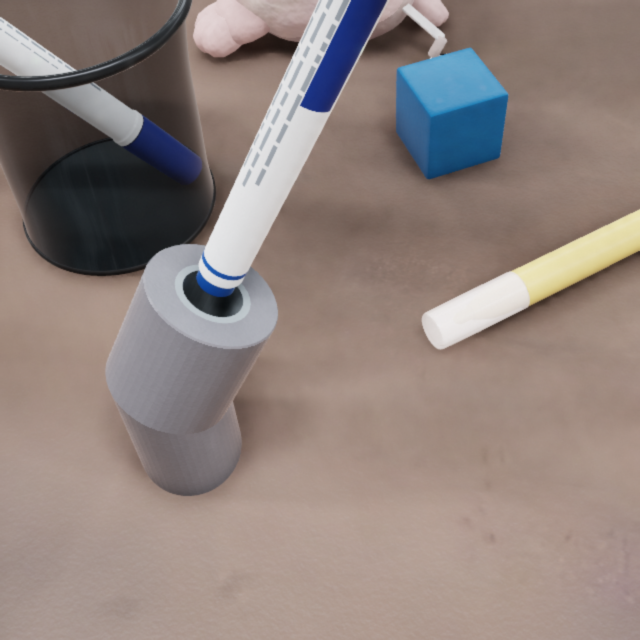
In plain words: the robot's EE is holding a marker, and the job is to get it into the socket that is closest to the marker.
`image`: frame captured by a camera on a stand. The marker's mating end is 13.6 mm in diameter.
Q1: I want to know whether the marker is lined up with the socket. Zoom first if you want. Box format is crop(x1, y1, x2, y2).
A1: crop(110, 120, 340, 350)
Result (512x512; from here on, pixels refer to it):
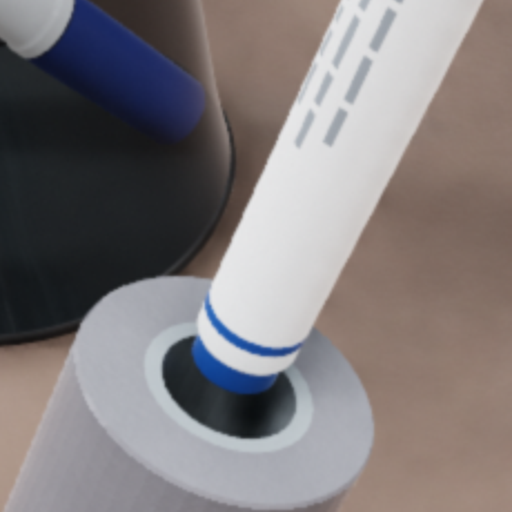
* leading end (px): (233, 363)
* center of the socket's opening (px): (229, 385)
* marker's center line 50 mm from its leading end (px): (382, 61)
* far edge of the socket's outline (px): (249, 344)
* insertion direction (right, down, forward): [-0.41, 0.66, 0.63]
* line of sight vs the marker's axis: 49 degrees
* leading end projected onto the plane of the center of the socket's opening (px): (233, 364)
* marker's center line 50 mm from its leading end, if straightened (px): (383, 59)
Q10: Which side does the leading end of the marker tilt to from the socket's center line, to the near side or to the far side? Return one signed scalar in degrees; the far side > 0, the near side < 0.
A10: +1
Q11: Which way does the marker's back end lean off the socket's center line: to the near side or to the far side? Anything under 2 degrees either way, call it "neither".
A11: neither
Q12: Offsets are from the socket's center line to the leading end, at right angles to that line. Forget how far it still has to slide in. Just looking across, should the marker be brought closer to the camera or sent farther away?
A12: closer
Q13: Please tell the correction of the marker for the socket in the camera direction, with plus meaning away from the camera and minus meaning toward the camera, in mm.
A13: -4 mm
